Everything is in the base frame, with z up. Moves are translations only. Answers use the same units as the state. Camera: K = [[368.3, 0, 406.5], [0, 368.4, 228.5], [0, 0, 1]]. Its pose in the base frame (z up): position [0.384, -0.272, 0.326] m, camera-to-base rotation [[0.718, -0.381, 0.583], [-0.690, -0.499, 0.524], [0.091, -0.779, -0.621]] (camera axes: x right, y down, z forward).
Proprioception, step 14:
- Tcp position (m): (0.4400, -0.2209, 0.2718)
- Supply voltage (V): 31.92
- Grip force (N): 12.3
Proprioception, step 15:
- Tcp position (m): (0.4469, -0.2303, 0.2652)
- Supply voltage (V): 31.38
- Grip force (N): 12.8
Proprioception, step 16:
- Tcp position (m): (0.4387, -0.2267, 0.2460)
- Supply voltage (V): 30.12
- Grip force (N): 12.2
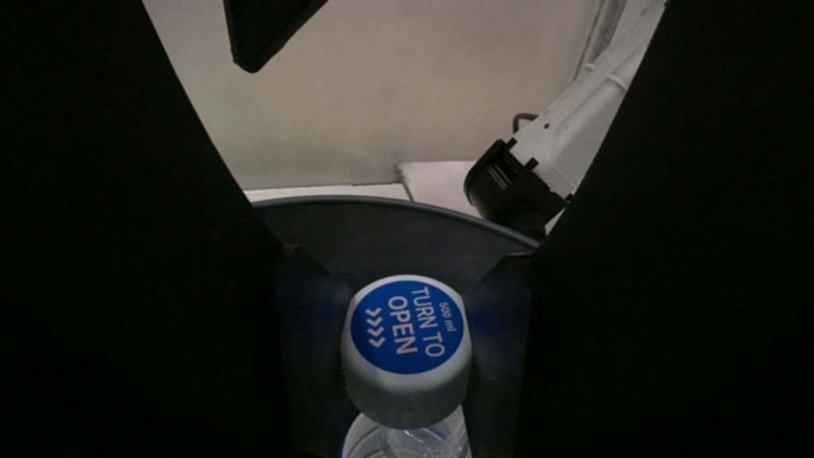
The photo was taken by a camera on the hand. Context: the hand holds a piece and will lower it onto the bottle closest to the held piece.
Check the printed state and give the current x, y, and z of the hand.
(0.4387, -0.2267, 0.2460)
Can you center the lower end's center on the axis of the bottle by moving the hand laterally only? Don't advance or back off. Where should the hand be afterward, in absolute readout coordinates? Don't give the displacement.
(0.4516, -0.2290, 0.2460)
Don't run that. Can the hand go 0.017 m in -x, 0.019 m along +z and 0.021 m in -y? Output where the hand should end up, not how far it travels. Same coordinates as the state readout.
(0.4217, -0.2477, 0.2650)
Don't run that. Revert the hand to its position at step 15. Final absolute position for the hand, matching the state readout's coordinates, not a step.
(0.4469, -0.2303, 0.2652)
